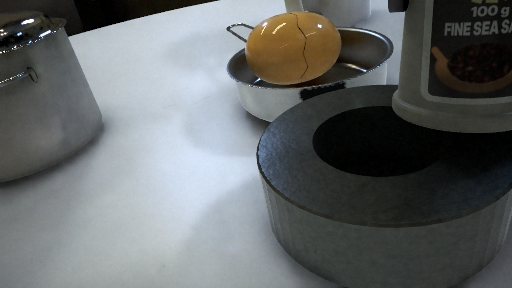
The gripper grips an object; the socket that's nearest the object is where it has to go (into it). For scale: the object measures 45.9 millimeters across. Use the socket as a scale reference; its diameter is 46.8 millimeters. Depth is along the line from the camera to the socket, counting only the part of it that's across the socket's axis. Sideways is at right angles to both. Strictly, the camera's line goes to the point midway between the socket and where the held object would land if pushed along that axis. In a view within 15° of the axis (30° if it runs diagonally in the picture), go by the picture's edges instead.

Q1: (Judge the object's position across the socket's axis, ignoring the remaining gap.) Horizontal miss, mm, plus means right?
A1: 27 mm
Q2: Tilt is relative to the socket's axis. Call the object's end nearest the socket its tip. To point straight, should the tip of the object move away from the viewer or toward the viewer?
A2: away
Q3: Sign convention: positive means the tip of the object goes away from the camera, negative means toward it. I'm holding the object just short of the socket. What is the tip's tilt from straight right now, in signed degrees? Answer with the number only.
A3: -9
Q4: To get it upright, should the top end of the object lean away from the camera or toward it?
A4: toward
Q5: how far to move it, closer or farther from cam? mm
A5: closer, 12 mm
